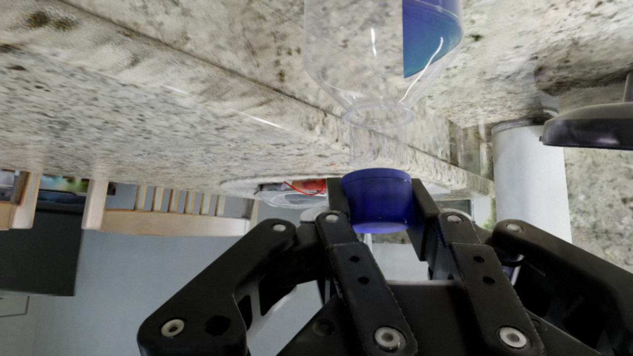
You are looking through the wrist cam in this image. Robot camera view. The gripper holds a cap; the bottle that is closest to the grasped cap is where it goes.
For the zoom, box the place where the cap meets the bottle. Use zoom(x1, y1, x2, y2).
zoom(320, 150, 450, 280)
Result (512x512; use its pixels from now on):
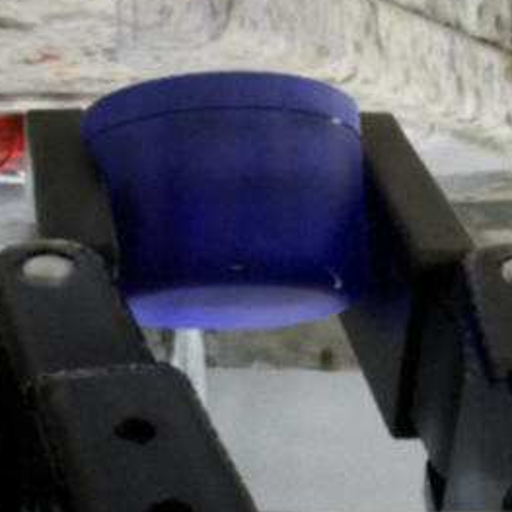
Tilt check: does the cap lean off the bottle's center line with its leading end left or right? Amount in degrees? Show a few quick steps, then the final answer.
Leading end at [216, 117]
20 mm back along its center line: [226, 291]
If it were straight, that would be at [217, 294]
The difference has a component of 8.7 px right
At about 9.19 px/mm, that's 8.7 / 9.19 = 0.9 mm
Its rear end leans asin(0.9 / 20) = 3° that way, so its leading end points left
=> 3° left
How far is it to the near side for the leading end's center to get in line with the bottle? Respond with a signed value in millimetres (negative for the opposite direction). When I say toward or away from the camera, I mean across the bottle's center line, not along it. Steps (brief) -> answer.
Leading end at [216, 117], bottle at [229, 55]
Gap along the axis ≈ 6.3 mm
Pushed straight on, it lands at [216, 64]
Its miss has a component of 8.4 px to the far side
Scale that way ≈ 1.82 px/mm
Offset = 8.4 / 1.82 = 4.6 mm
=> 4.6
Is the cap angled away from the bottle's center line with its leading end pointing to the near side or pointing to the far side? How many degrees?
9° to the far side
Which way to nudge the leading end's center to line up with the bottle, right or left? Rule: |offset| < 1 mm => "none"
Right
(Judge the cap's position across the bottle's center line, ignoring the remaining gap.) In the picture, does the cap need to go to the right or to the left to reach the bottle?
It needs to go to the right.
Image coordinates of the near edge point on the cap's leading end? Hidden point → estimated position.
[214, 70]
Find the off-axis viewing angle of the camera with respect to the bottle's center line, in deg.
78
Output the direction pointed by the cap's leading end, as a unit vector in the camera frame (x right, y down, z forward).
[0.00, -0.95, 0.33]
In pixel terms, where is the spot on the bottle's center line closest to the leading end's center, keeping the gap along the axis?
[229, 110]
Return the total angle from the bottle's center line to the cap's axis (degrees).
9
